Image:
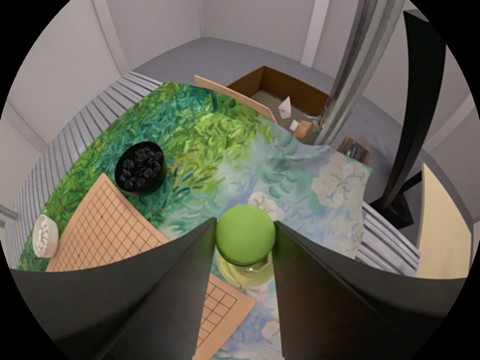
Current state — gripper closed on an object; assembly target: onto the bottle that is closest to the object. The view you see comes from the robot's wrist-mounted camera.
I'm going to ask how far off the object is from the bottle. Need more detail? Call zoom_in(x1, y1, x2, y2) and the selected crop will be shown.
zoom_in(190, 210, 290, 310)
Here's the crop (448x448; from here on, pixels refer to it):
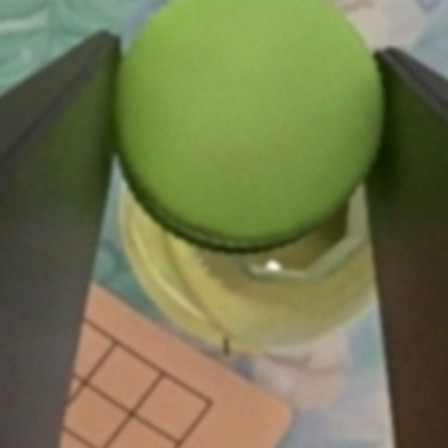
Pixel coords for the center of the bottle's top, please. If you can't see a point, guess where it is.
(294, 203)
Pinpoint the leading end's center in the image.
(240, 128)
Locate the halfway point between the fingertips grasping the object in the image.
(236, 64)
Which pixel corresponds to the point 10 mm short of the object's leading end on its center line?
(245, 118)
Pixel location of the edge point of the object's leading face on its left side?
(112, 126)
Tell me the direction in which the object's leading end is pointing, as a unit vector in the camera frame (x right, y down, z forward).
[-0.04, 0.45, 0.89]
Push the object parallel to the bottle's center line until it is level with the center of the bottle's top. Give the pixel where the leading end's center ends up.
(236, 140)
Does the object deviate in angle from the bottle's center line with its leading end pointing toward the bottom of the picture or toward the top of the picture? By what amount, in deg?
down, 0.7°
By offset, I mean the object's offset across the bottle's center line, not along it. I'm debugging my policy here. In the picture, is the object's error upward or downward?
Upward
